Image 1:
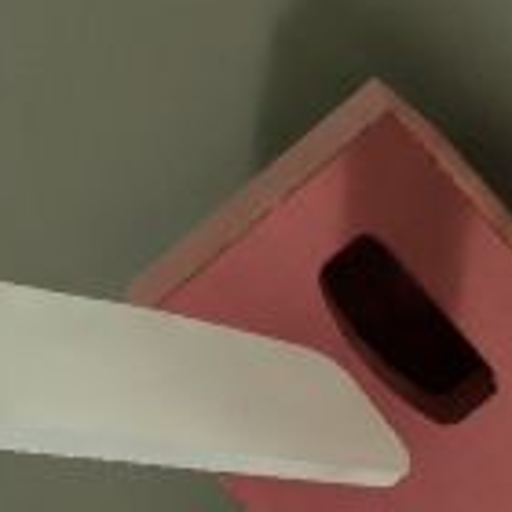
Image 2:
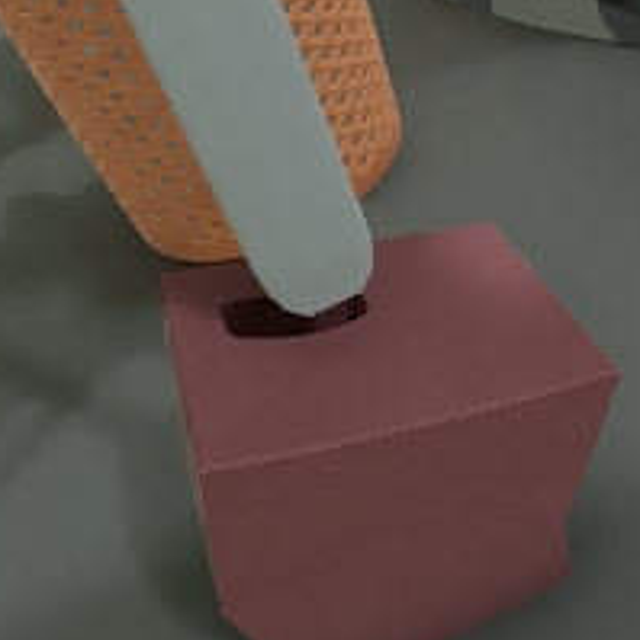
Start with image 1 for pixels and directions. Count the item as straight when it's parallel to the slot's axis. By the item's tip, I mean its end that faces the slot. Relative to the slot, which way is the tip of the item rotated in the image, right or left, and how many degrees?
Right, 13 degrees
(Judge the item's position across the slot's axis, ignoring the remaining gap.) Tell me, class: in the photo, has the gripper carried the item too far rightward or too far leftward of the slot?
It has carried it too far leftward.
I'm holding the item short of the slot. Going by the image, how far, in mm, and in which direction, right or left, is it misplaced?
3 mm, left
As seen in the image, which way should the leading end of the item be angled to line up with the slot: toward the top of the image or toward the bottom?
top
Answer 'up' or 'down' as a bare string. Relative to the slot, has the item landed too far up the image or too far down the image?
down
